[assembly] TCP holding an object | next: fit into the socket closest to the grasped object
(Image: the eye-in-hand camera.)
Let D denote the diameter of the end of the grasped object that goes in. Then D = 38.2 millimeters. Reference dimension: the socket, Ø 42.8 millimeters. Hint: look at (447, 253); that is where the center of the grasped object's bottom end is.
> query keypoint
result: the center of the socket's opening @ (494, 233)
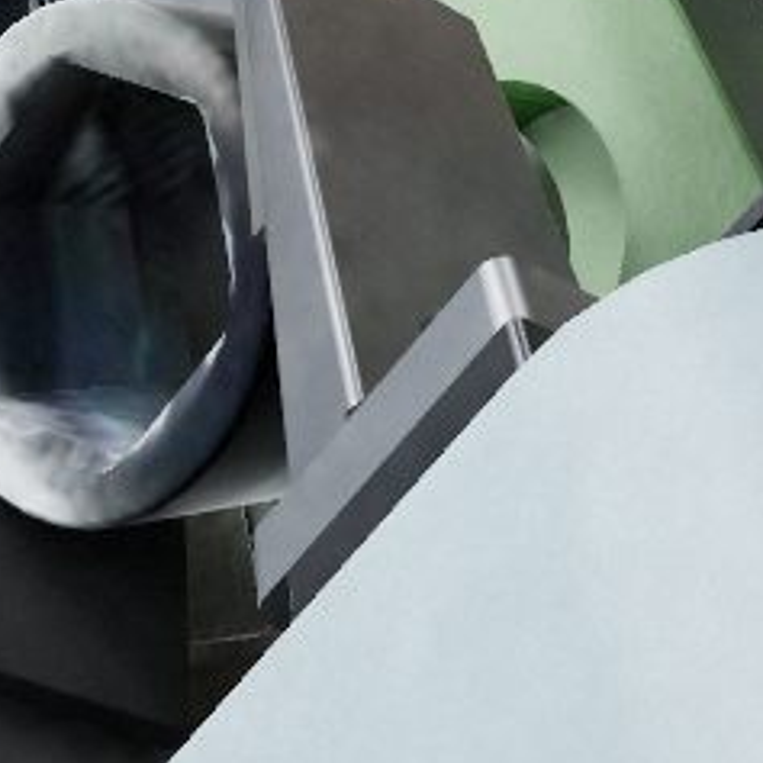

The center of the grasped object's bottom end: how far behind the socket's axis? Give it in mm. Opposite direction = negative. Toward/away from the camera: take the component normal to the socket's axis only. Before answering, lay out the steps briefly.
Leading end at (447, 253), socket at (494, 233)
Gap along the axis ≈ 17.1 mm
Pushed straight in, it lands at (525, 262)
Its miss has a component of 33.5 px toward the viewer
Scale that way ≈ 5.85 px/mm
Offset = 33.5 / 5.85 = 5.7 mm
Final answer: -5.7

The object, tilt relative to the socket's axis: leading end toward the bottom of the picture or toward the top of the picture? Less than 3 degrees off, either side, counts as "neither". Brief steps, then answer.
Leading end at (447, 253)
50 mm back along its center line: (174, 255)
If it were straight, that would be at (159, 221)
The difference has a component of 31.0 px toward the bottom of the picture
At about 9.47 px/mm, that's 31.0 / 9.47 = 3.3 mm
Its rear end leans asin(3.3 / 50) = 4° that way, so its leading end points toward the top of the picture
Final answer: Up

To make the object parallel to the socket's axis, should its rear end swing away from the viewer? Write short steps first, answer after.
If it were straight, the object would be seen about 38° from end-on
It's seen about 35° from end-on
Its rear end leans 38 - 35 = 3° toward the viewer, so its leading end points away from the viewer
Final answer: Yes

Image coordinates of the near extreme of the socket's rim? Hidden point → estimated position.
(624, 248)

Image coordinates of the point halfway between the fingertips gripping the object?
(201, 181)

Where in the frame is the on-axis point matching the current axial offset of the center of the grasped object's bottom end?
(416, 223)

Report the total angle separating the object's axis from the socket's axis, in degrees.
5
